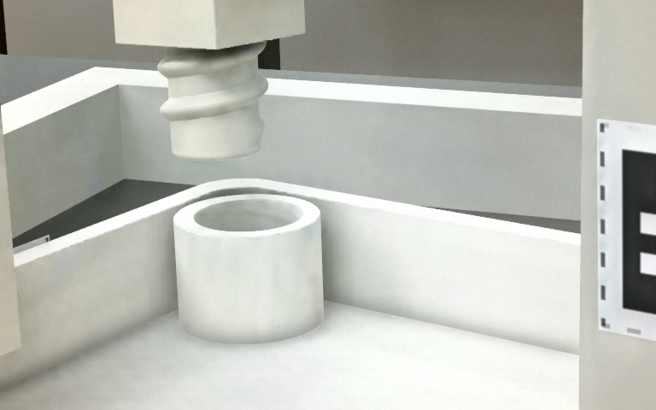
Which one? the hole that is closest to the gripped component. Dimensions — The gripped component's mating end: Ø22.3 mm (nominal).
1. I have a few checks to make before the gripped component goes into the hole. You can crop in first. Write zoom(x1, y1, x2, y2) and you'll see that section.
zoom(20, 0, 370, 350)
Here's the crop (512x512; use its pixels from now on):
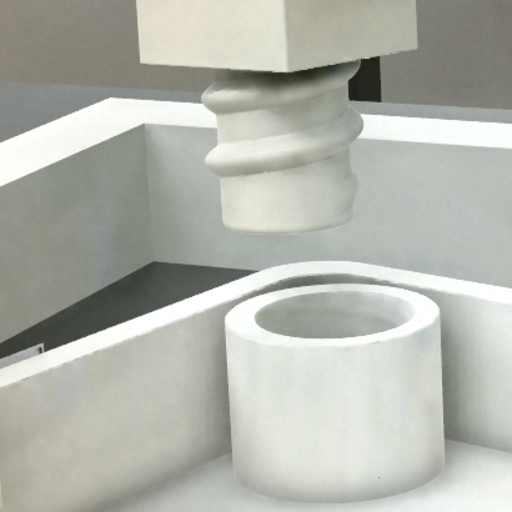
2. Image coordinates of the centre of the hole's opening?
(334, 314)
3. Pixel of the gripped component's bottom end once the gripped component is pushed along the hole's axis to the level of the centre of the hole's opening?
(292, 303)
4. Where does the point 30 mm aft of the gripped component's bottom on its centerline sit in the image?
(278, 28)
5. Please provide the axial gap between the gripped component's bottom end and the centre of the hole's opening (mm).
12.6 mm
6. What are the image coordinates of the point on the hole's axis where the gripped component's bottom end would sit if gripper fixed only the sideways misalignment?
(330, 234)
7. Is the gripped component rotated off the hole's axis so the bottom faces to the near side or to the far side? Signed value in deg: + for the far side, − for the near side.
-5
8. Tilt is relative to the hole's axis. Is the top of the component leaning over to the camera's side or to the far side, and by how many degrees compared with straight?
To the far side, 5 degrees.
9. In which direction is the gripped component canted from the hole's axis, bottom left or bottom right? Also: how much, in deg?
0°
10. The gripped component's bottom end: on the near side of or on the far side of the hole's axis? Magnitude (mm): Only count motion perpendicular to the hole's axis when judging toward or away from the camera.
Far side, 7.1 mm
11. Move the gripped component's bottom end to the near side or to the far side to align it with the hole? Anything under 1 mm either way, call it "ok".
Near side
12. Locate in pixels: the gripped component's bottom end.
(288, 224)
